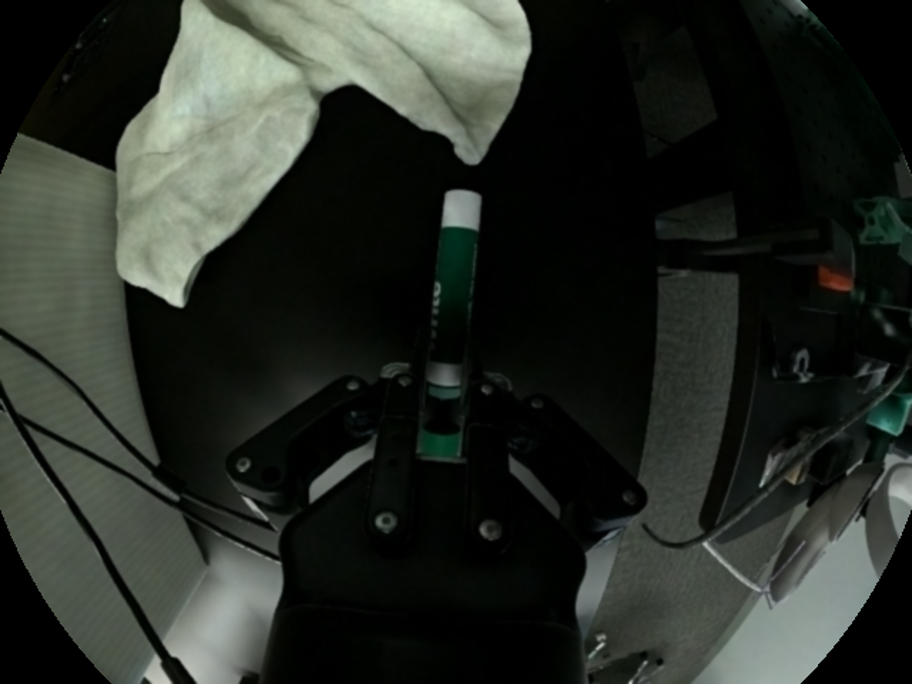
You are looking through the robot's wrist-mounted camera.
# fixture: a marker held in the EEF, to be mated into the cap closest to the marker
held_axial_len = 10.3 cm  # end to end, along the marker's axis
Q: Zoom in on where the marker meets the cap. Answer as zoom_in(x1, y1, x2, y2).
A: zoom_in(350, 290, 550, 490)
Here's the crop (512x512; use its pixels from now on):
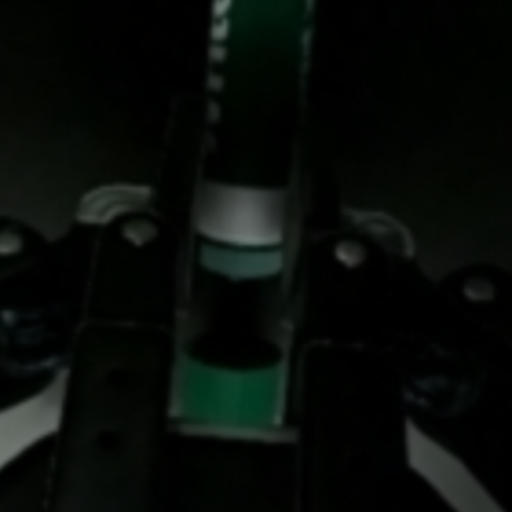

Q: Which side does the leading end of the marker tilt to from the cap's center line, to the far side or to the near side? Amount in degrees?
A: 0 degrees

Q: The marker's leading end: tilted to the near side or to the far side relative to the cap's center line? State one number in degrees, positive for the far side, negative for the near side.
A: 0

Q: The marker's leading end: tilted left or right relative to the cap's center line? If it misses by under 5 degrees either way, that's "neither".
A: neither

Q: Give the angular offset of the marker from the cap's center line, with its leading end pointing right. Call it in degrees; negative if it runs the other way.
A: -1
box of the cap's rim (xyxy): [191, 334, 275, 368]
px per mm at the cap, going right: 4.9
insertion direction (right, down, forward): [-0.09, 0.99, 0.14]
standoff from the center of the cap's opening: 15.4 mm
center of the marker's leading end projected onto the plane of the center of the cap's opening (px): [232, 352]
